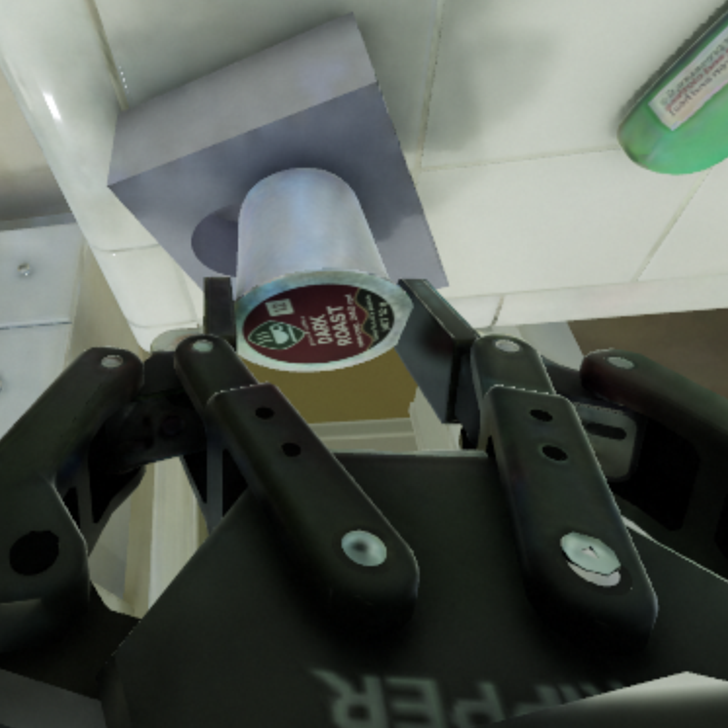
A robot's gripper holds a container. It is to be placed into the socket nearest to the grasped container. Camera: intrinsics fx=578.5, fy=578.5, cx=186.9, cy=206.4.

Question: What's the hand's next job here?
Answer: Shift the container 16.2 mm left and 17.9 mm away from the camera. Then slide it straight in.
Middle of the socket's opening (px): [252, 242]
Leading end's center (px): [296, 204]
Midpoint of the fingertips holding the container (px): [309, 305]
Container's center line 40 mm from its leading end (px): [313, 309]
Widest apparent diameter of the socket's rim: 123 px
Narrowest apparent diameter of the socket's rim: 76 px
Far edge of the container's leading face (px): [298, 239]
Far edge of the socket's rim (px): [257, 277]
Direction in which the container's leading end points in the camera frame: [0.01, -0.73, 0.69]
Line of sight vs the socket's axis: 52°
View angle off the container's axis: 47°
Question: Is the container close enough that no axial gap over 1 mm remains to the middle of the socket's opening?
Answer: Yes
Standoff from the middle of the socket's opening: 0.4 mm
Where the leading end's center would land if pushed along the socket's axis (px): [296, 203]
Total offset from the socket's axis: 24.1 mm
